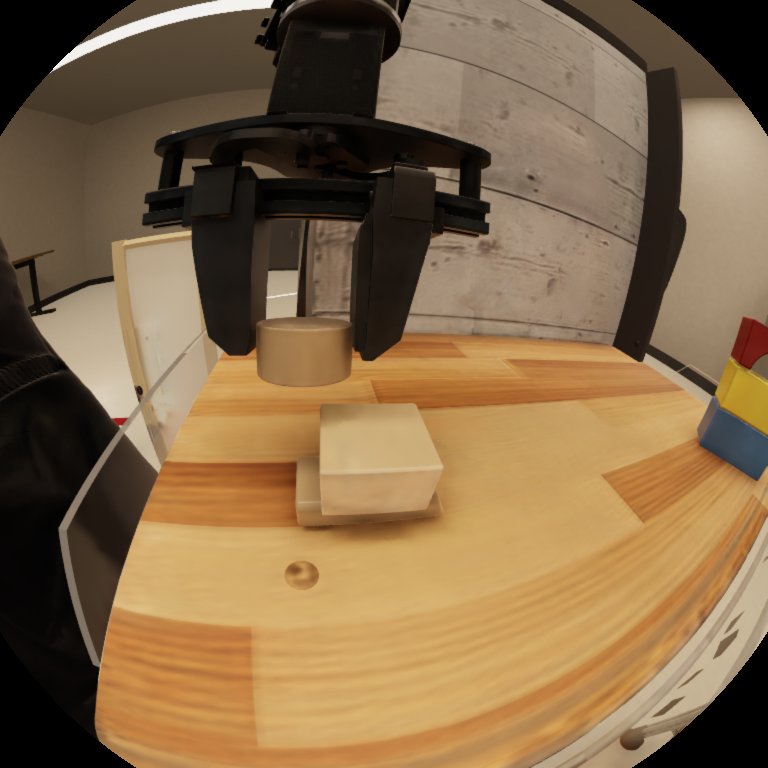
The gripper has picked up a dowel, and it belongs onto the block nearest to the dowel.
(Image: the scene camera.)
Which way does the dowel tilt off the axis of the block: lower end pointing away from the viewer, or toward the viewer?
toward

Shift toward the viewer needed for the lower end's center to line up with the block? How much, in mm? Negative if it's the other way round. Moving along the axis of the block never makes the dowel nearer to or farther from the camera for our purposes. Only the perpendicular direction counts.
15

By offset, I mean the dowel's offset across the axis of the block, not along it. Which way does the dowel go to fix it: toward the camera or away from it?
Toward the camera, 15 mm.

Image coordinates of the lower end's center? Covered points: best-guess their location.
(304, 372)

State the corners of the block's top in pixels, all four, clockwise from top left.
(320, 402), (416, 401), (445, 467), (318, 472)

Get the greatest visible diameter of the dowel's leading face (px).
94 px

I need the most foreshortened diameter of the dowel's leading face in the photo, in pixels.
27 px

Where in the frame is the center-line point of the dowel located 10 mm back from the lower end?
(304, 338)

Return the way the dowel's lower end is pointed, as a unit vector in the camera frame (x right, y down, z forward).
[-0.07, 0.95, 0.30]

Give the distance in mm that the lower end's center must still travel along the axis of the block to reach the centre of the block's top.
9 mm

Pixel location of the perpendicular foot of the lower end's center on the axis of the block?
(378, 401)

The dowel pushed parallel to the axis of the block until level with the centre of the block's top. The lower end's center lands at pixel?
(305, 400)
